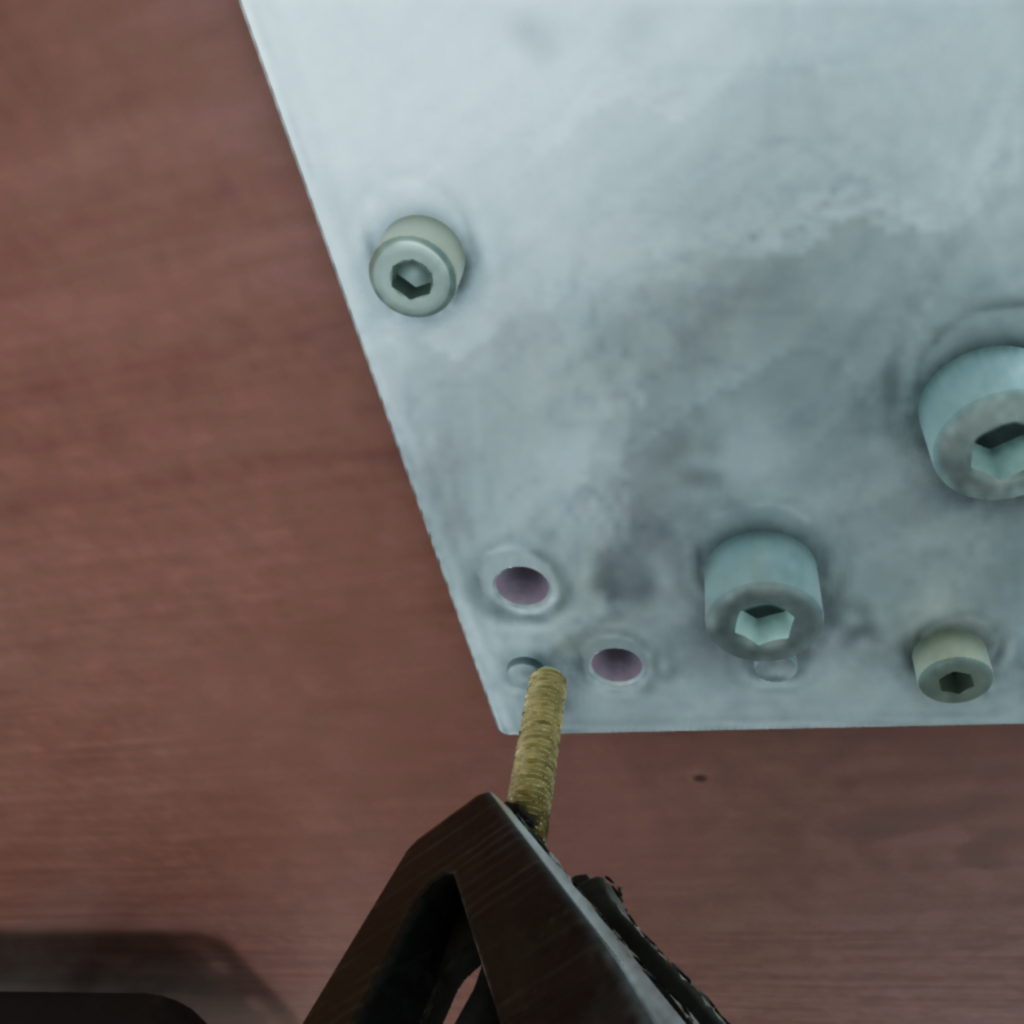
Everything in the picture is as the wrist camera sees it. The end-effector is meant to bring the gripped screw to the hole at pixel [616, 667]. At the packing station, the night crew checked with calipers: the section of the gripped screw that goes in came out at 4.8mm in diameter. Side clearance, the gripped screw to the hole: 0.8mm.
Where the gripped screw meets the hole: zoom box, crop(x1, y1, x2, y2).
crop(340, 570, 740, 970)
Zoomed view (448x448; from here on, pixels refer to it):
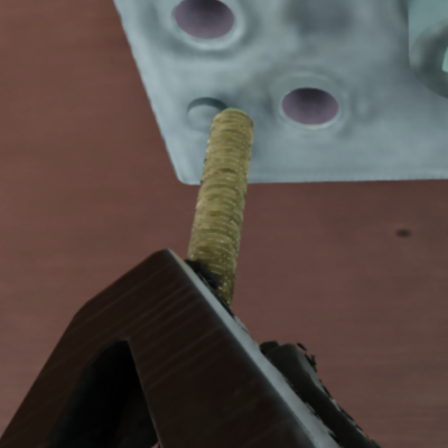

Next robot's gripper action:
Tilt the gripped screw's tail end 12° away from the viewer, pivoting on its leading end. Move the gripped screw 9 mm to the right and 1 mm away from the viewer. Then push it straight in.
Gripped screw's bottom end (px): (233, 120)
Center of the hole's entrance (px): (309, 108)
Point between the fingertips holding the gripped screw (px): (185, 346)
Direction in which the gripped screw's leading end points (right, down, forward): [0.13, -0.48, 0.87]
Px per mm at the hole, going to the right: 8.8
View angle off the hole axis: 50°
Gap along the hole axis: 4 mm
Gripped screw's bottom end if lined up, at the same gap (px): (308, 132)
